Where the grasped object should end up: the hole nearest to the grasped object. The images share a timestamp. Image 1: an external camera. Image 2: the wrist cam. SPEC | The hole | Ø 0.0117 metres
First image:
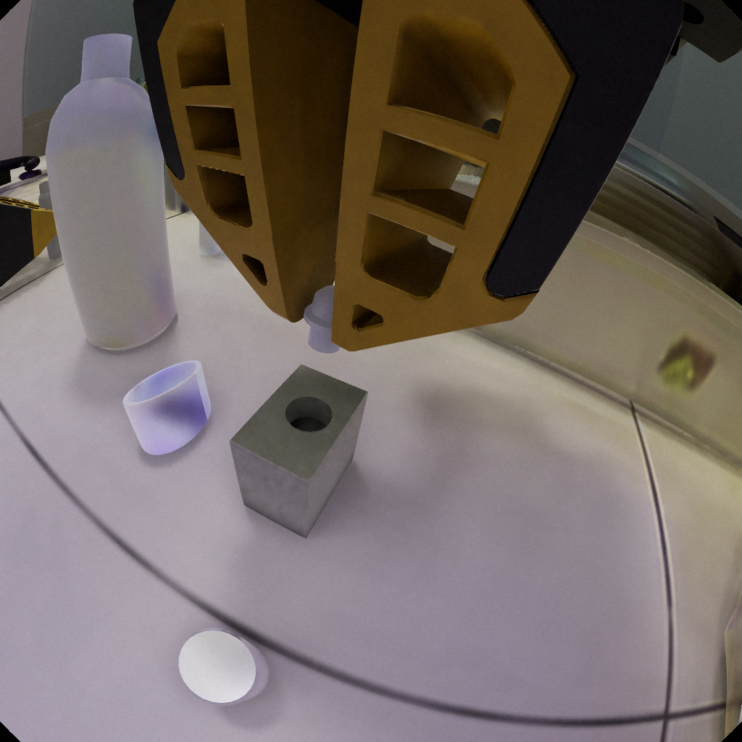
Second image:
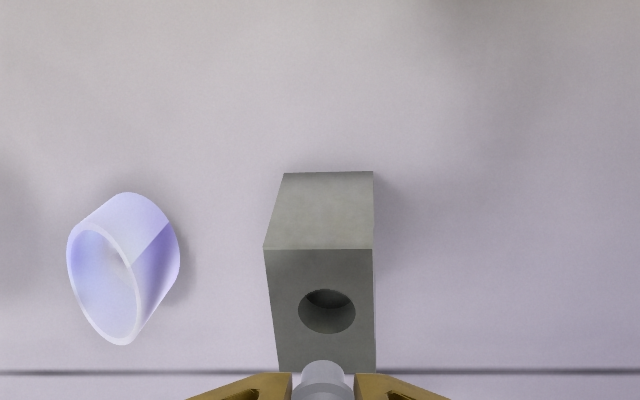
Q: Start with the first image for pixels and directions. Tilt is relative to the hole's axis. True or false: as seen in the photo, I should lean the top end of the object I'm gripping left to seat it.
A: True
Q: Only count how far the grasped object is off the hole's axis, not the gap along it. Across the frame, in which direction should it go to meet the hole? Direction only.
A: left
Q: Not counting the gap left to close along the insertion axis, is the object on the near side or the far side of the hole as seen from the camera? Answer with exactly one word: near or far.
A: far
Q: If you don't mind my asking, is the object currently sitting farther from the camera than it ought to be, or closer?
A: farther
